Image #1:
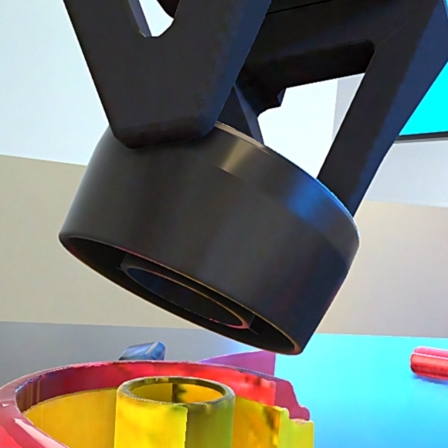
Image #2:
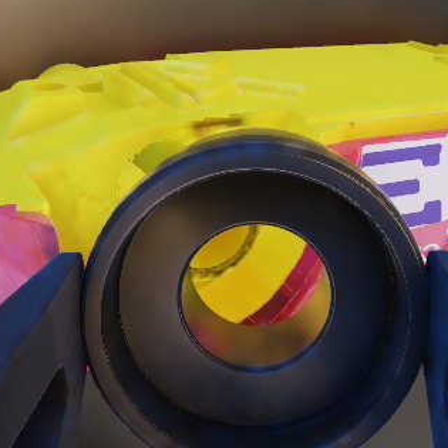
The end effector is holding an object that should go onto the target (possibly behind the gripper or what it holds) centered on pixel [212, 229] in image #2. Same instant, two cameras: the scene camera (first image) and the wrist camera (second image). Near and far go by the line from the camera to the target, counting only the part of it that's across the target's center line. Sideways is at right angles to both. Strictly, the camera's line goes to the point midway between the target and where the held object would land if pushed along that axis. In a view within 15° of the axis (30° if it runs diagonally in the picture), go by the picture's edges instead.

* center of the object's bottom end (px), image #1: (184, 301)
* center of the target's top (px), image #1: (177, 389)
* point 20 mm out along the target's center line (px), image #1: (184, 277)
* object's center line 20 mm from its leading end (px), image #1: (234, 201)
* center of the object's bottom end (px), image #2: (256, 262)
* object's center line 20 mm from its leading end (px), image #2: (256, 310)
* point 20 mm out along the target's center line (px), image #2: (264, 276)
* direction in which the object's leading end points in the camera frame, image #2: [-0.03, -0.13, 0.99]
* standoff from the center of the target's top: 16.0 mm
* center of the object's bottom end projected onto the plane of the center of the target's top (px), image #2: (215, 225)
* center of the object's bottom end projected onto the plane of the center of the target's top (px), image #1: (178, 390)

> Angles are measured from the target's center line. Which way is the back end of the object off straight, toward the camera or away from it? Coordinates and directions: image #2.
Toward the camera, by 24°.

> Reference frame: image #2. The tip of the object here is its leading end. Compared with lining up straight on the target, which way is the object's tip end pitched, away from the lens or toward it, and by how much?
Away from the lens, 24°
